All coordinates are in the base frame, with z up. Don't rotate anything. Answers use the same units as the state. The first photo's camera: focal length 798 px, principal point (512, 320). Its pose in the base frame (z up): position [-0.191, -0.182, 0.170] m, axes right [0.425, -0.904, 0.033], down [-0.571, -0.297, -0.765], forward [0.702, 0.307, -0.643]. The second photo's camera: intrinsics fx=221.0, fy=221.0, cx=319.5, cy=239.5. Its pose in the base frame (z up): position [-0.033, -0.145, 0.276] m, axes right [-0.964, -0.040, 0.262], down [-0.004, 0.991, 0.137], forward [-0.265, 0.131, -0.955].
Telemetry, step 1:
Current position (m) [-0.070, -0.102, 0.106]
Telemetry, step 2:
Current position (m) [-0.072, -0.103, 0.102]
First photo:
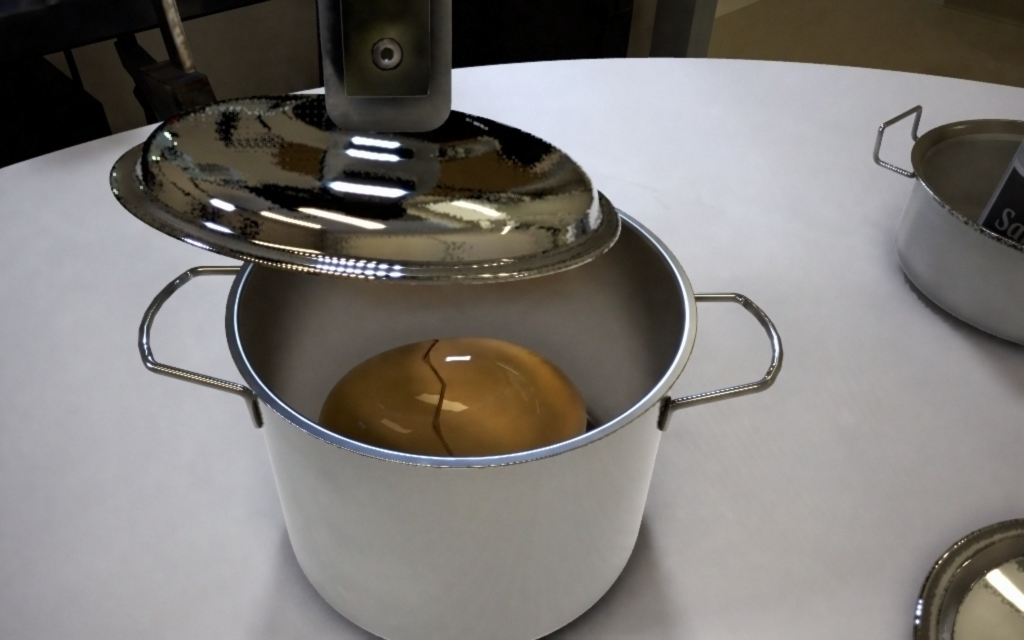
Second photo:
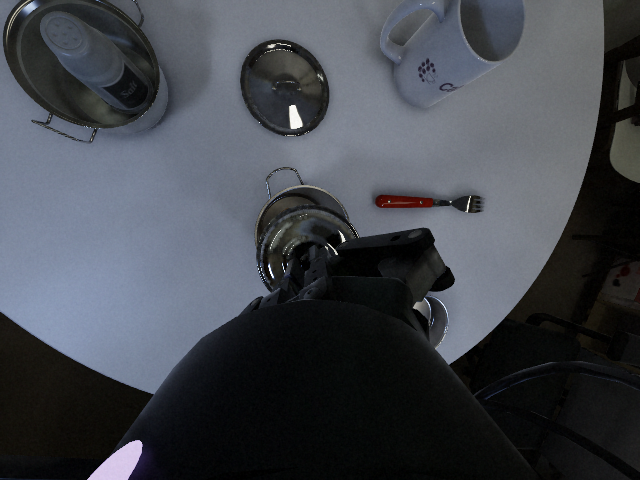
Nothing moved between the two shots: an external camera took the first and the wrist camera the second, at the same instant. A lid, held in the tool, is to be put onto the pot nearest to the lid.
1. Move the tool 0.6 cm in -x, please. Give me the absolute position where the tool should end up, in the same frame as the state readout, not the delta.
[-0.078, -0.103, 0.102]
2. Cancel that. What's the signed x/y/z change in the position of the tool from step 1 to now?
[-0.002, -0.001, -0.004]
